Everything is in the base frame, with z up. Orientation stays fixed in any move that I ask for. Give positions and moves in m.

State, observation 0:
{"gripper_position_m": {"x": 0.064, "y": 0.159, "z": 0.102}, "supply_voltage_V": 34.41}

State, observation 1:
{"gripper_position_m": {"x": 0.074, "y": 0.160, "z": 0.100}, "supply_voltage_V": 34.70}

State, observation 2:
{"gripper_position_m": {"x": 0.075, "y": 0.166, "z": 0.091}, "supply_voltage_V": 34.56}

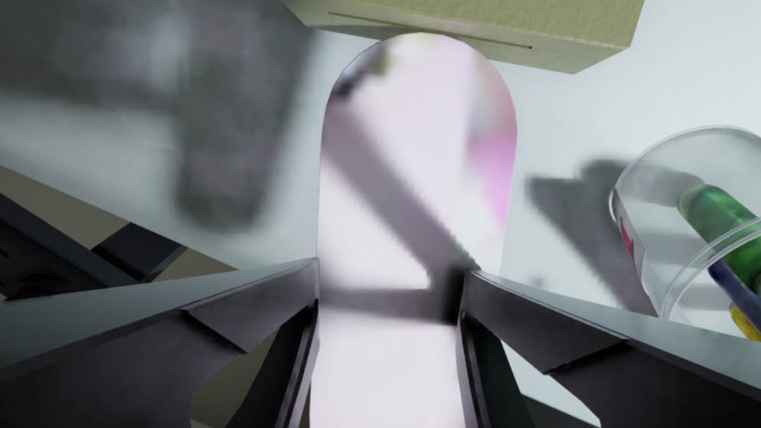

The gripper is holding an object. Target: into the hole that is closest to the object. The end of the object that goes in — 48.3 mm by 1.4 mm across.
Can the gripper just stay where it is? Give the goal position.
{"x": 0.075, "y": 0.166, "z": 0.091}
